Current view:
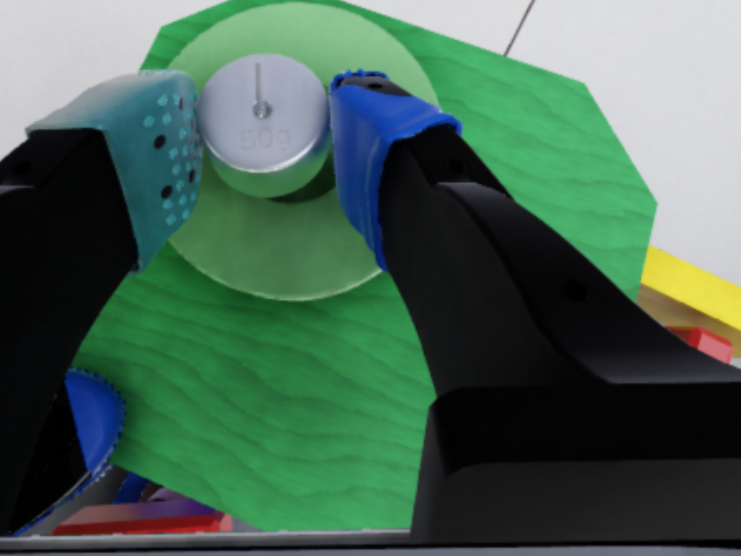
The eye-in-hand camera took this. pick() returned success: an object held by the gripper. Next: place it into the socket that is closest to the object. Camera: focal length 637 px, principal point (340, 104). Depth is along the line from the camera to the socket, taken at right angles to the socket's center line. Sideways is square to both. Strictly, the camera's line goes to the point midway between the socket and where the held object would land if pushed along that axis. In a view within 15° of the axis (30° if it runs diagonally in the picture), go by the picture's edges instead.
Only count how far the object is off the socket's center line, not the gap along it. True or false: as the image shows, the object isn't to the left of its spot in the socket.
False

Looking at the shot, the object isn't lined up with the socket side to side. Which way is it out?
Left

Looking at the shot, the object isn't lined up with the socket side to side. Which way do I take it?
Right

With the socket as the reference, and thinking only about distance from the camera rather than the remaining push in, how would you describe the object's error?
Closer to the camera than the target

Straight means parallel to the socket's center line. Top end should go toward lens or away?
toward

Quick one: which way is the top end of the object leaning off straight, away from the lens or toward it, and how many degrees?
Away from the lens, 7°

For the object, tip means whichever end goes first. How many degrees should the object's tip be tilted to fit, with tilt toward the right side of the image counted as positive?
3°
